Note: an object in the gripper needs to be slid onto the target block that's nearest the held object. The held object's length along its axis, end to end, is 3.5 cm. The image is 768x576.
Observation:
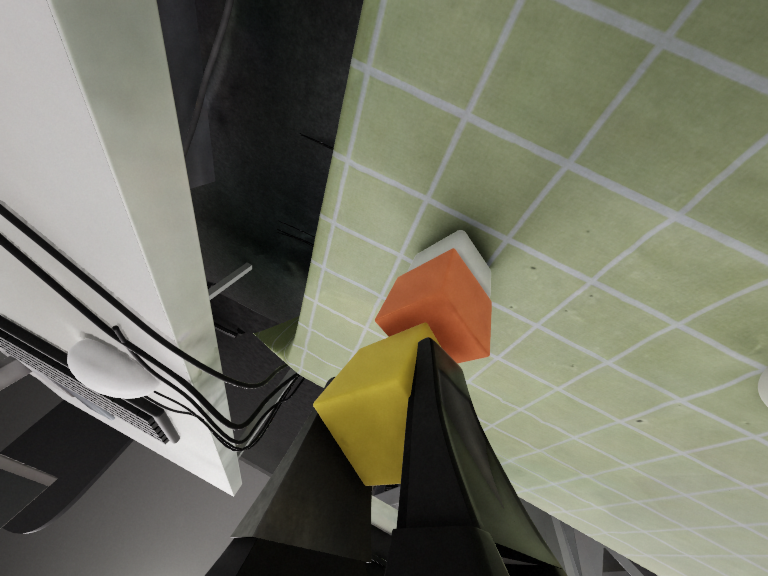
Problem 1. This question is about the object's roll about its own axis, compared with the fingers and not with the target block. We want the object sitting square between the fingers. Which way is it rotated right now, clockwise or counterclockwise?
Right now it's rotated clockwise, by 3°.
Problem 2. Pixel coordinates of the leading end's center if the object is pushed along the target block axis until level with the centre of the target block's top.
[416, 352]
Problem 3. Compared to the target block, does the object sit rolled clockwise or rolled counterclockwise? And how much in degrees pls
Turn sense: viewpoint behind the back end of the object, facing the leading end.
clockwise, 2 deg
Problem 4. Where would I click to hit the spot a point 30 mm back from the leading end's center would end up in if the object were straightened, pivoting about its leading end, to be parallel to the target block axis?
[387, 444]
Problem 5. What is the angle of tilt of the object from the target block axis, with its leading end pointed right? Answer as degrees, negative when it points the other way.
+4
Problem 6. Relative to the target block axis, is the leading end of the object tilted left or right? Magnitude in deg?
right, 4 deg
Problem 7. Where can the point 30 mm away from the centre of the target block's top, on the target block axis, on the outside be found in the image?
[410, 405]
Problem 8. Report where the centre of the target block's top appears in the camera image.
[428, 338]
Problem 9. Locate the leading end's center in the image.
[410, 369]
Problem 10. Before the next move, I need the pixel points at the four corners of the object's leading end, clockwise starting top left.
[359, 348], [427, 320], [469, 393], [397, 410]
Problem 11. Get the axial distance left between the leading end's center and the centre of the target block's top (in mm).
9.3 mm
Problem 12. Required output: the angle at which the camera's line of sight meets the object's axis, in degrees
39 deg
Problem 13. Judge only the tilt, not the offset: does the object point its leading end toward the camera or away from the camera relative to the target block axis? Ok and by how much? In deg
away, 16 deg
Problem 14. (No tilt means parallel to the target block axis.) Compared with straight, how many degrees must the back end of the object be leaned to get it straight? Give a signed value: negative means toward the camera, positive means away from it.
+16°
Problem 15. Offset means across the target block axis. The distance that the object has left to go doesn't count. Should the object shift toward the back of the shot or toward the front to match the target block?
Toward the front
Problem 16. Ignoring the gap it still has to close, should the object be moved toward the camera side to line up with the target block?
Yes
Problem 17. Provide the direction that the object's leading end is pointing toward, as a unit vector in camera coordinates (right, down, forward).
[0.36, -0.30, 0.88]
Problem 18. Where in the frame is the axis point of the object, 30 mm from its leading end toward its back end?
[385, 426]
